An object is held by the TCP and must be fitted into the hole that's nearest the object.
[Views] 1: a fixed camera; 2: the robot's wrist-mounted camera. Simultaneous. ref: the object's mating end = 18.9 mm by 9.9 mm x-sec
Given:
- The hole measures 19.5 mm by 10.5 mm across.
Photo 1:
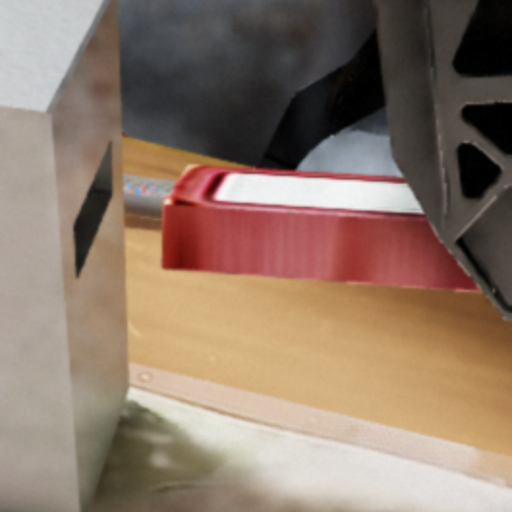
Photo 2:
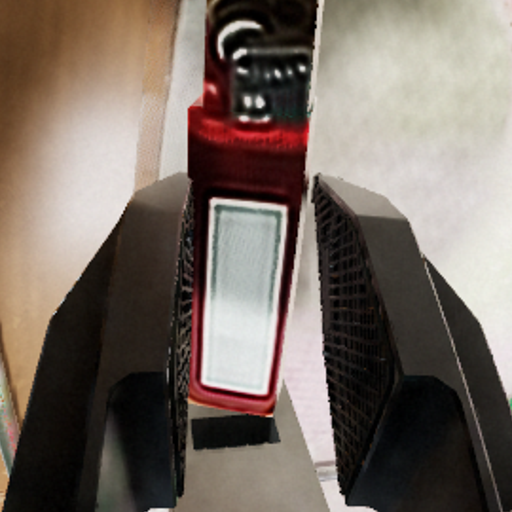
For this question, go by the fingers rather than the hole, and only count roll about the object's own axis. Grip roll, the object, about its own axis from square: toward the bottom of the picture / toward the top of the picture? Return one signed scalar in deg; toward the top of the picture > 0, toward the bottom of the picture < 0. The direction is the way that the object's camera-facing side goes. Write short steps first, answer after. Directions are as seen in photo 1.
Across its leading end, its midline runs from x=169, y=181 to x=169, y=247
Square in the fingers, that would run from x=167, y=184 to x=171, y=243
So it's rolled about 15° toward the top of the picture
Answer: 15
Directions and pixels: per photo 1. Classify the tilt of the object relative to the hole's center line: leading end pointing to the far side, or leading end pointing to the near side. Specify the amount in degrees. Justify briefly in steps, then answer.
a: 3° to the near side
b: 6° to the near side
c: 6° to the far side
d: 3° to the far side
If it were straight, the object would be seen about 80° from end-on
It's seen about 77° from end-on
Its tail end leans 80 - 77 = 3° to the near side, so its leading end points to the far side
Answer: d
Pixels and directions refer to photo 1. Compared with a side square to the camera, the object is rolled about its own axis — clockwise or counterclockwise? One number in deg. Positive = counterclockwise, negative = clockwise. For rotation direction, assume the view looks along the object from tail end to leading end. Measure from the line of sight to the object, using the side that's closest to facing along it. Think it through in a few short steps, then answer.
Across its leading end, its midline runs from x=169, y=181 to x=169, y=247
Square to the camera, that would run from x=171, y=180 to x=167, y=249
So it's rolled about 19° counterclockwise
Answer: 19
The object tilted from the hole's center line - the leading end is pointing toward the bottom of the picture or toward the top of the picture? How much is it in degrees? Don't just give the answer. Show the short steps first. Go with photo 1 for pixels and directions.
Leading end at x=169, y=214
30 mm back along its center line: x=380, y=228
If it were straight, that would be at x=379, y=245
The difference has a component of 17.1 px toward the top of the picture
At about 7.2 px/mm, that's 17.1 / 7.2 = 2.4 mm
Its tail end leans asin(2.4 / 30) = 5° that way, so its leading end points toward the bottom of the picture
Answer: 5° down
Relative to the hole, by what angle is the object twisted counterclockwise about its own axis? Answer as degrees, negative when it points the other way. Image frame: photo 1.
-23
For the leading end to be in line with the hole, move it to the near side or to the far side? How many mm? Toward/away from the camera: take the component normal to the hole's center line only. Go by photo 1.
0.2 mm to the near side
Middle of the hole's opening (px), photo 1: x=94, y=208
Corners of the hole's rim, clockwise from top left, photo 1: x=111, y=138, x=113, y=193, x=76, y=282, x=72, y=226
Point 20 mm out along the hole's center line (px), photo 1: x=232, y=229
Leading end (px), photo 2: x=234, y=397
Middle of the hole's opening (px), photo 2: x=234, y=430
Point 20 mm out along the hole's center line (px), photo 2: x=238, y=363
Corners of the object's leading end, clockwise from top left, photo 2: x=198, y=373, x=281, y=390, x=272, y=422, x=185, y=404
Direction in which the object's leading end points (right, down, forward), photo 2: [0.00, 0.90, 0.44]
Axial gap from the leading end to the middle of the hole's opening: 10.8 mm
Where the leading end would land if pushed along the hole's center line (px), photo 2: x=232, y=432
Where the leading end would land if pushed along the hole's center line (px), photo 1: x=95, y=203
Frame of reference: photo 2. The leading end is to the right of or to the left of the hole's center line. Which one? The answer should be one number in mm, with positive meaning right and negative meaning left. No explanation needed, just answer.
-0.5
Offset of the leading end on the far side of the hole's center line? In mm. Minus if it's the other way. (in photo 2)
-0.5
